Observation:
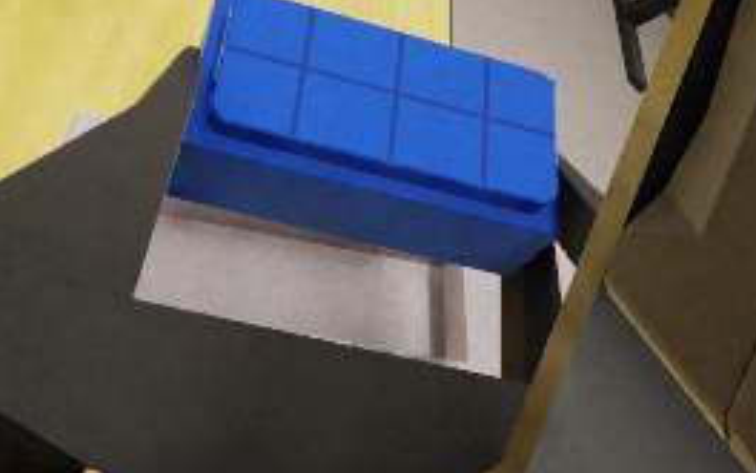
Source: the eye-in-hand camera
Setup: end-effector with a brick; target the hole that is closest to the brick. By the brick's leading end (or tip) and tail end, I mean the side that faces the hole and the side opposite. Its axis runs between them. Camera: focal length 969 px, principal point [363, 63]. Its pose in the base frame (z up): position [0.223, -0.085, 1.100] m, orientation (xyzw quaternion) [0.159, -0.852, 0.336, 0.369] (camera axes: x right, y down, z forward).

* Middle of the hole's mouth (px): [309, 262]
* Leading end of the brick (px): [351, 159]
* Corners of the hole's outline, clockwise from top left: [165, 170], [460, 228], [468, 363], [128, 303]
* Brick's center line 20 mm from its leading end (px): [388, 105]
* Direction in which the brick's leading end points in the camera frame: [-0.32, 0.53, 0.78]
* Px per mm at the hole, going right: 4.7
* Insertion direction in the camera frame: [-0.24, 0.76, 0.60]
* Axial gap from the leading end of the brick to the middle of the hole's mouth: 37.6 mm
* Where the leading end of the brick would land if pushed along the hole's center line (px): [310, 287]

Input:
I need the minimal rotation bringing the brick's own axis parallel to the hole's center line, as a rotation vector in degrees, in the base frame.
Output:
[14, 5, -9]

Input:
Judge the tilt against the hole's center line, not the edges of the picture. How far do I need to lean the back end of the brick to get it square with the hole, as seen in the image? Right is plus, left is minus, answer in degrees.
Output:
-9°

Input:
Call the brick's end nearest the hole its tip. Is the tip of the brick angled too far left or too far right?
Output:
Too far left

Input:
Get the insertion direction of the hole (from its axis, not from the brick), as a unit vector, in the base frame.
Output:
[-0.55, 0.14, -0.82]

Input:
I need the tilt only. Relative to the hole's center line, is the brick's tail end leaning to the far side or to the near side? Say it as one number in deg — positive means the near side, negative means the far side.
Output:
15

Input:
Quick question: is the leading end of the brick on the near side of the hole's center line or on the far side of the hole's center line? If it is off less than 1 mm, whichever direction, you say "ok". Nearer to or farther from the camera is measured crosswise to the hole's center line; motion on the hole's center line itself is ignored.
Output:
Near side

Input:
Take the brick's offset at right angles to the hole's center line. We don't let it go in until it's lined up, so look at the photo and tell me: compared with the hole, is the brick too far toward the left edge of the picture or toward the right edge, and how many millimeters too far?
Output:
Toward the right edge, 1.9 mm

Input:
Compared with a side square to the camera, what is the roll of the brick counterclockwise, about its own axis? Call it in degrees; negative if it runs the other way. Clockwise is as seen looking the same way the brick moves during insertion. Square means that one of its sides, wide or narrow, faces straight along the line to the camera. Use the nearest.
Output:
23
